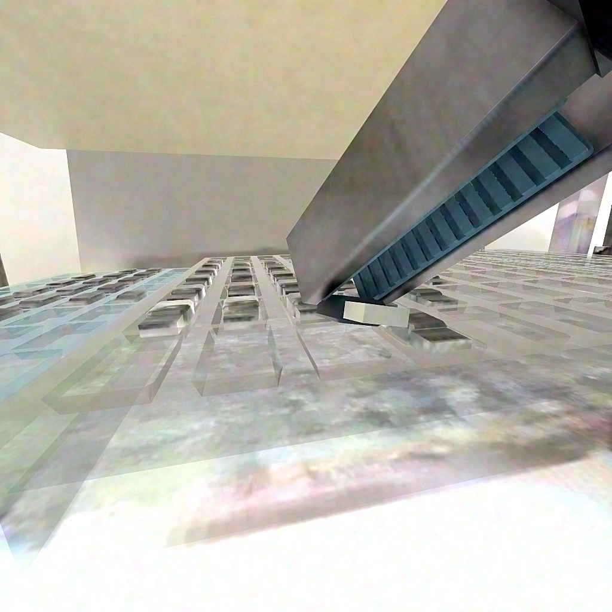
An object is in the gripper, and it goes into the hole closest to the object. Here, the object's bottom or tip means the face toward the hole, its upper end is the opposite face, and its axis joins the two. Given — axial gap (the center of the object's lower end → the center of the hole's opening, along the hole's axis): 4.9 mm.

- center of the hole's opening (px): x=335, y=336
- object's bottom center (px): x=354, y=323
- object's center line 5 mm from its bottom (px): x=357, y=305
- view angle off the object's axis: 86 degrees
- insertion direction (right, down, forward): [0.02, 0.97, 0.26]
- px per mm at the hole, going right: 3.4
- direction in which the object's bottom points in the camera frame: [-0.13, 0.99, 0.03]
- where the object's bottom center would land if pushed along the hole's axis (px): x=354, y=340

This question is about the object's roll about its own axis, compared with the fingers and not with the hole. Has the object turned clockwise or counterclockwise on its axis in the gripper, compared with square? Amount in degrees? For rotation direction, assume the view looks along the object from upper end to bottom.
clockwise, 18 degrees

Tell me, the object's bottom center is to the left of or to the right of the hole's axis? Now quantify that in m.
right, 0.0055 m

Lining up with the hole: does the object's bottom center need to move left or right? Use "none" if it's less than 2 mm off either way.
left

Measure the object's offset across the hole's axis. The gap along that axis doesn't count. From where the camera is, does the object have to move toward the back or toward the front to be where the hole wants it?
back

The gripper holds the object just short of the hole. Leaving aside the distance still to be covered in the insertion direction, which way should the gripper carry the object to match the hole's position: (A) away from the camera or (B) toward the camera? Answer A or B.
A

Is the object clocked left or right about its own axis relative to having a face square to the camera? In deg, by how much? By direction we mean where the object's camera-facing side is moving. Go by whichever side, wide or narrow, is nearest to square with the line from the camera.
right, 29 degrees

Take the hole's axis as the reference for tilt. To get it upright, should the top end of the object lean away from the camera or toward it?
toward

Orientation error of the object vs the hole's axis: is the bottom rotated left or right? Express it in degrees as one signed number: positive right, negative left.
-7

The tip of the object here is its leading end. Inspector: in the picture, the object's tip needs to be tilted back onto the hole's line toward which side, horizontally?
Right

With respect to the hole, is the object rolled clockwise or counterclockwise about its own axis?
counterclockwise
